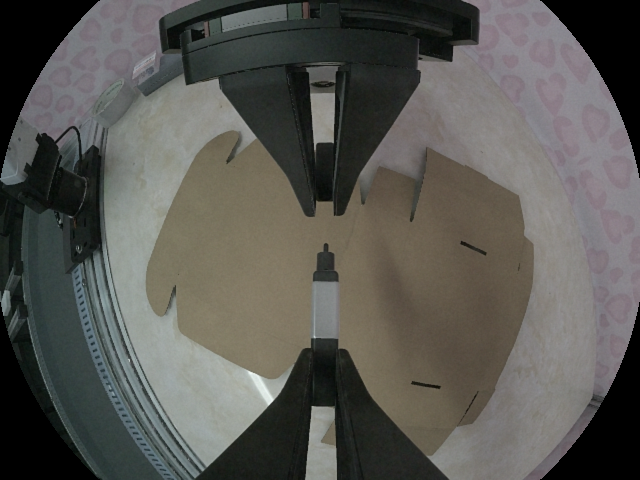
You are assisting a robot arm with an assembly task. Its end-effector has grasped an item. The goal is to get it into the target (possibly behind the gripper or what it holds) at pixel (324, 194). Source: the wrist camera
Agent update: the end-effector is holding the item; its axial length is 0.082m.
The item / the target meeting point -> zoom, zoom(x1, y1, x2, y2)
zoom(250, 180, 410, 340)
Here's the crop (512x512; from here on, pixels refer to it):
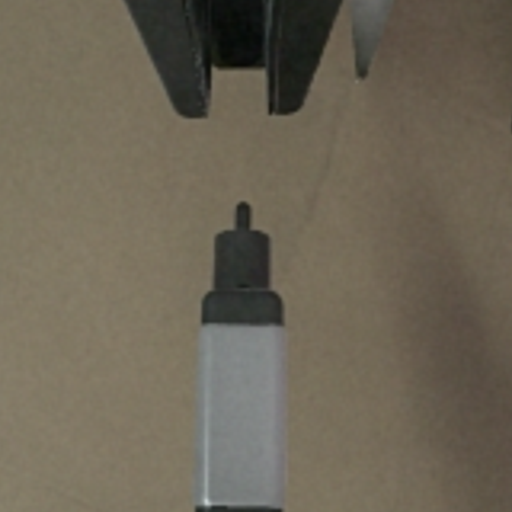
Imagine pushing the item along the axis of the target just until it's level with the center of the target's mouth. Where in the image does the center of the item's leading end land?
(244, 69)
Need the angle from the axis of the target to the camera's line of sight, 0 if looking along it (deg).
51
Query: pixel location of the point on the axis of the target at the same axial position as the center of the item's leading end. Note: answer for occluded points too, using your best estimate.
(238, 183)
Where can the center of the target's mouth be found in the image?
(239, 47)
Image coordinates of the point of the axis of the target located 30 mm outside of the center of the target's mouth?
(238, 196)
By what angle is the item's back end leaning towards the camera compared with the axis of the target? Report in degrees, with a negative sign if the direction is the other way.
-1
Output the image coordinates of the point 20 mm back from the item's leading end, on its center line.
(242, 317)
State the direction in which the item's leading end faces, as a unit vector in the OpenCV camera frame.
[0.02, -0.90, 0.44]
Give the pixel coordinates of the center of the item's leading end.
(243, 202)
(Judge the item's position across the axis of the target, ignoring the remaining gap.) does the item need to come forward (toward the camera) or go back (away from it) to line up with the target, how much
forward, 6.9 mm
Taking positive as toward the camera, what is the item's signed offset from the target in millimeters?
-6.9 mm
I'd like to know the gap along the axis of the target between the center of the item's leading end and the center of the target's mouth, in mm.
27.6
